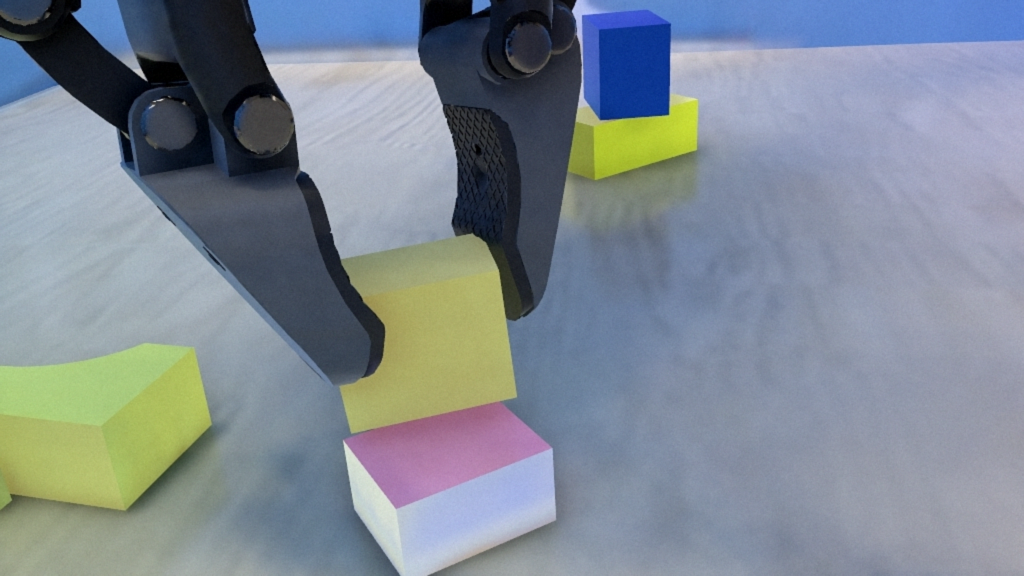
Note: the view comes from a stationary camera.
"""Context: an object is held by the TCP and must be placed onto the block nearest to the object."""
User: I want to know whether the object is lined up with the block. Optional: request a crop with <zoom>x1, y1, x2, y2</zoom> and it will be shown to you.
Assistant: <zoom>230, 170, 590, 530</zoom>
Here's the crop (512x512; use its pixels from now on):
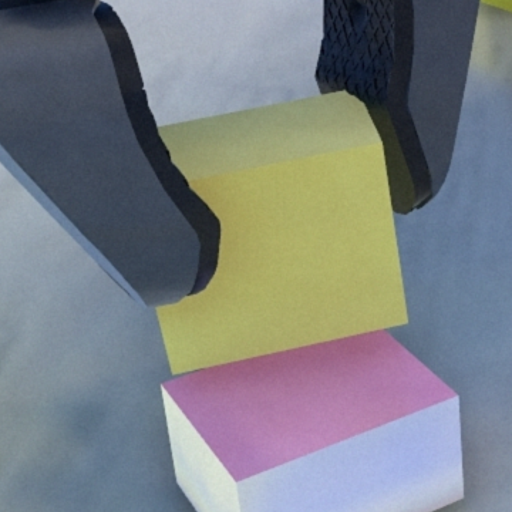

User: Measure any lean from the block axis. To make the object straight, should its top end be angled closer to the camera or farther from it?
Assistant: It should be angled farther from the camera.

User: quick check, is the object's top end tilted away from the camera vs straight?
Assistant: no

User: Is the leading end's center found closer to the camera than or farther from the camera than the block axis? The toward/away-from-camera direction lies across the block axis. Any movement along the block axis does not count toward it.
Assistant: Farther

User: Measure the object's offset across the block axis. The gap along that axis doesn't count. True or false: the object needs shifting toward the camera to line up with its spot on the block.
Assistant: True

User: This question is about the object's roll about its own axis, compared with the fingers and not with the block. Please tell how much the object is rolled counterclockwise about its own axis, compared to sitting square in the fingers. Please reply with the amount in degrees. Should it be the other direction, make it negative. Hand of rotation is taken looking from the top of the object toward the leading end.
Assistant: -18

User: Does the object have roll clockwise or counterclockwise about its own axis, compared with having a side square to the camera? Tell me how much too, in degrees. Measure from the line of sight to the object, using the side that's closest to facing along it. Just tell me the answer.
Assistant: Counterclockwise, 2°

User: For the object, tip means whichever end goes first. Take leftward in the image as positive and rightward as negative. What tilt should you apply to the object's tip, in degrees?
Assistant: 4°

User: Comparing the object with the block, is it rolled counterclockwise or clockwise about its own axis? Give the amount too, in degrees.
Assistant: Clockwise, 18°
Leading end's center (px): (283, 313)
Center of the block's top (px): (306, 389)
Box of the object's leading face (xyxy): [165, 257, 408, 375]
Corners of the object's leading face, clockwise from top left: (165, 304), (382, 257), (408, 323), (172, 375)
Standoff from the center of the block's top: 4 mm
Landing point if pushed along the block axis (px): (285, 337)
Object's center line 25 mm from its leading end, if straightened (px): (263, 138)
